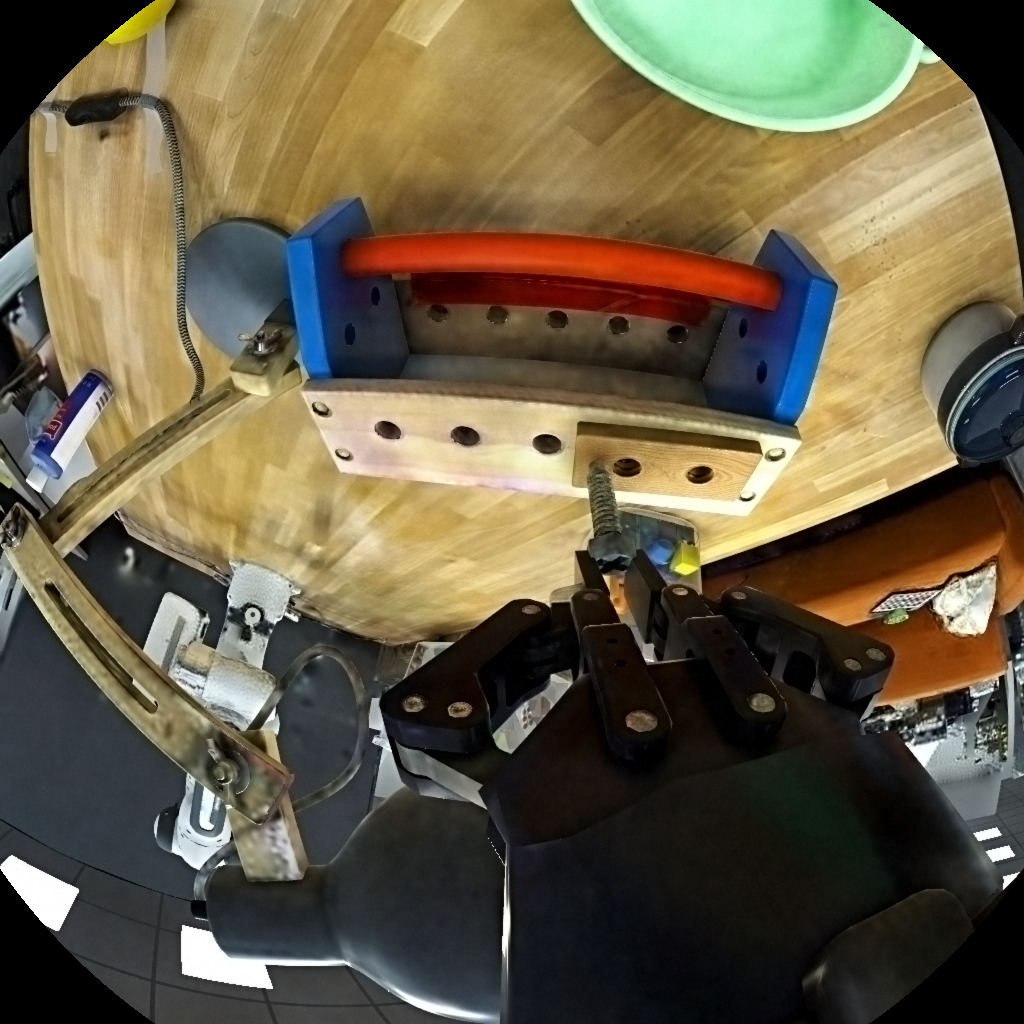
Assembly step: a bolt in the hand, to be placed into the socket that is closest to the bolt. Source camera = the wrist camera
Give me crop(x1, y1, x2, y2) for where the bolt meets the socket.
crop(470, 390, 640, 560)
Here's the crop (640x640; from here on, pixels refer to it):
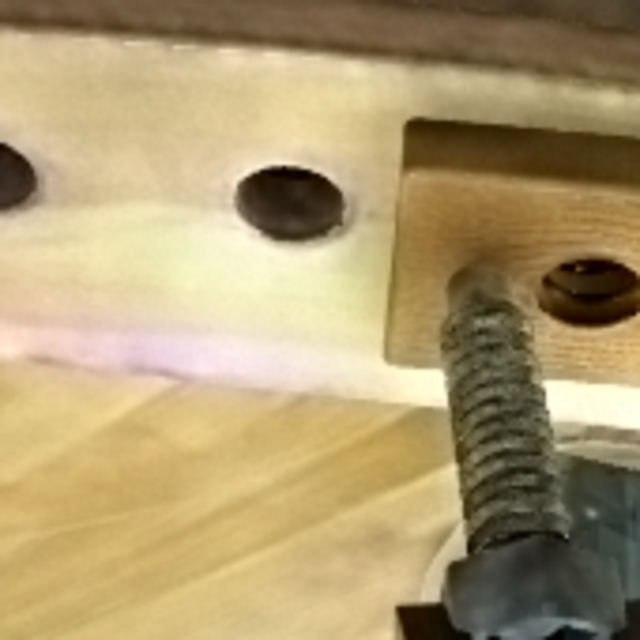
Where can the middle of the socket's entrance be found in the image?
(591, 294)
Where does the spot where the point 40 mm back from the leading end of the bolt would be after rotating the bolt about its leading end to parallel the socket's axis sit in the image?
(467, 577)
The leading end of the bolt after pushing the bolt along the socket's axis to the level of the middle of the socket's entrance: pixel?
(478, 262)
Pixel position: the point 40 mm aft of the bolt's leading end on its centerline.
(521, 570)
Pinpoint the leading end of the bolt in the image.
(478, 283)
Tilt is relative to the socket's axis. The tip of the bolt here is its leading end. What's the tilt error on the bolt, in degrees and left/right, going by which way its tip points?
8° left
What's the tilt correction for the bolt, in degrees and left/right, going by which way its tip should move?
8° right
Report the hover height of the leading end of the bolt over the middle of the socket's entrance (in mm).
3.3 mm
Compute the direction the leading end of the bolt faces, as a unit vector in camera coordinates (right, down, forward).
[0.00, -0.82, 0.57]
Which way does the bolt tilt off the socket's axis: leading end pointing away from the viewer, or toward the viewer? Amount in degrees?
Away, 1°
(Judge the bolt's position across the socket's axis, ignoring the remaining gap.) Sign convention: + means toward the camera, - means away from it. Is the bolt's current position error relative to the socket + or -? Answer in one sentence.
The error is +.
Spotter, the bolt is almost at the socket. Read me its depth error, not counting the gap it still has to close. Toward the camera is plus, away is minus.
+6.3 mm
